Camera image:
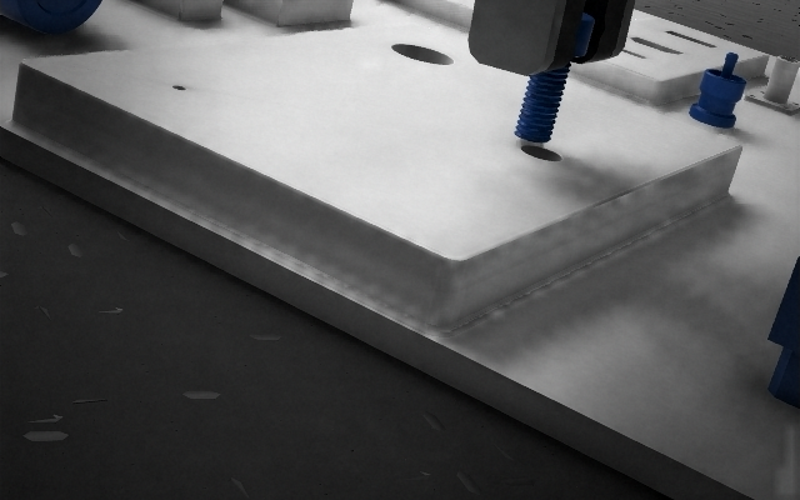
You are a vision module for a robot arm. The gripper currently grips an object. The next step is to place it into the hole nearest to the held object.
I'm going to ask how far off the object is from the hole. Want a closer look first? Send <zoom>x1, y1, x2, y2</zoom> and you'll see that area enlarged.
<zoom>470, 50, 600, 180</zoom>
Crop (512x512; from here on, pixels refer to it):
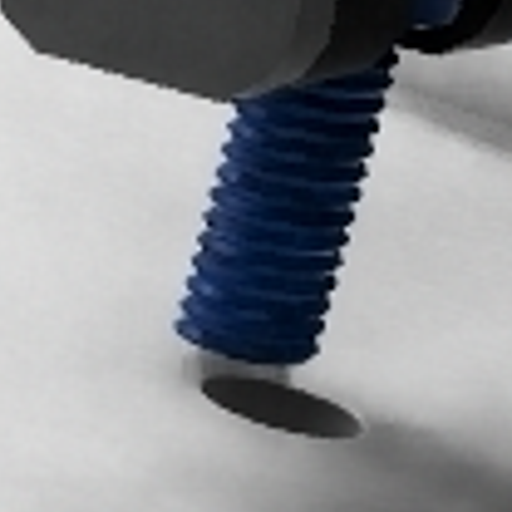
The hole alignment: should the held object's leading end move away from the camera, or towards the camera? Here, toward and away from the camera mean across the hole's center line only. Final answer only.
Towards
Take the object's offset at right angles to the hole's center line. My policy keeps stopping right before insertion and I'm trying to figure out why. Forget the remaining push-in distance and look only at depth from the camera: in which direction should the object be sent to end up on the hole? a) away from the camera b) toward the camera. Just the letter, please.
b
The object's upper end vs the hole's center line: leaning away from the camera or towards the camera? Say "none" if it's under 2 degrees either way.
none
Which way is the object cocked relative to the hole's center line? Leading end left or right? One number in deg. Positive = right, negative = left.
0.6
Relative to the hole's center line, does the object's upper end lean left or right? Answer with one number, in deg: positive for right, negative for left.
-0.6
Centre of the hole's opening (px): x=282, y=405
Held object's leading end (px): x=244, y=344
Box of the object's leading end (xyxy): [172, 318, 315, 370]
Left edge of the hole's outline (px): x=203, y=383
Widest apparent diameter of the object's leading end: 146 px
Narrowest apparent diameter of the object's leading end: 37 px
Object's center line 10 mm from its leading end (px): x=290, y=173
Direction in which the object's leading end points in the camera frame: [-0.22, 0.91, 0.35]
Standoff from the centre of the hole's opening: 2 mm
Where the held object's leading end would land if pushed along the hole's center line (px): x=235, y=375
